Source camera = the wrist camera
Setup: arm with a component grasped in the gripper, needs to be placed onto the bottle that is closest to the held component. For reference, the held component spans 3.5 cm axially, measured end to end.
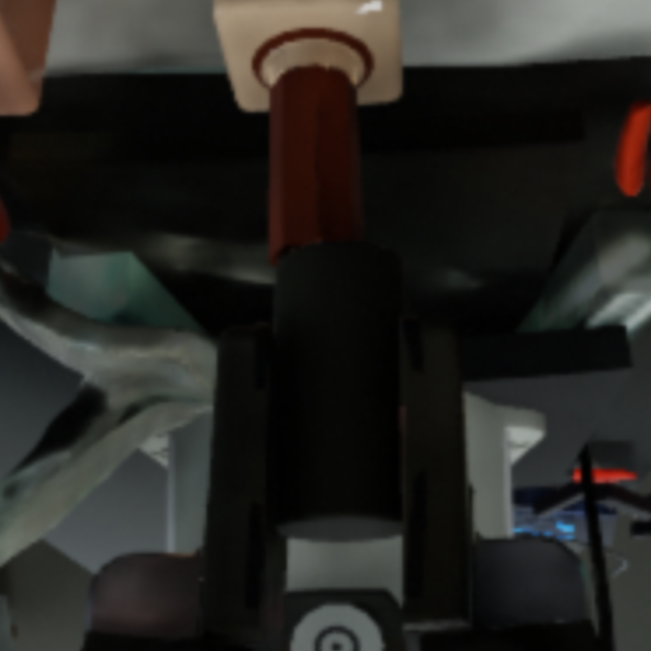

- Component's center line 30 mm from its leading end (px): (342, 493)
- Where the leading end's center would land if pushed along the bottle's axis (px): (339, 250)

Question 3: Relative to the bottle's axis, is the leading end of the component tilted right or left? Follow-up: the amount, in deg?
Right, 1°
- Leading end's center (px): (340, 267)
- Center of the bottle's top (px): (316, 261)
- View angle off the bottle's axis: 64°

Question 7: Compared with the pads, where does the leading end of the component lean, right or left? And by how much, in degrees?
0°

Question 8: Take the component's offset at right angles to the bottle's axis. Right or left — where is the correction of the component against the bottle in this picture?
Left
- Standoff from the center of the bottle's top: 3 mm

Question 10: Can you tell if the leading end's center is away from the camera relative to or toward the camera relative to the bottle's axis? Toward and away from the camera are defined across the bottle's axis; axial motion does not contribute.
Toward

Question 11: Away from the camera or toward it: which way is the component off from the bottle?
toward
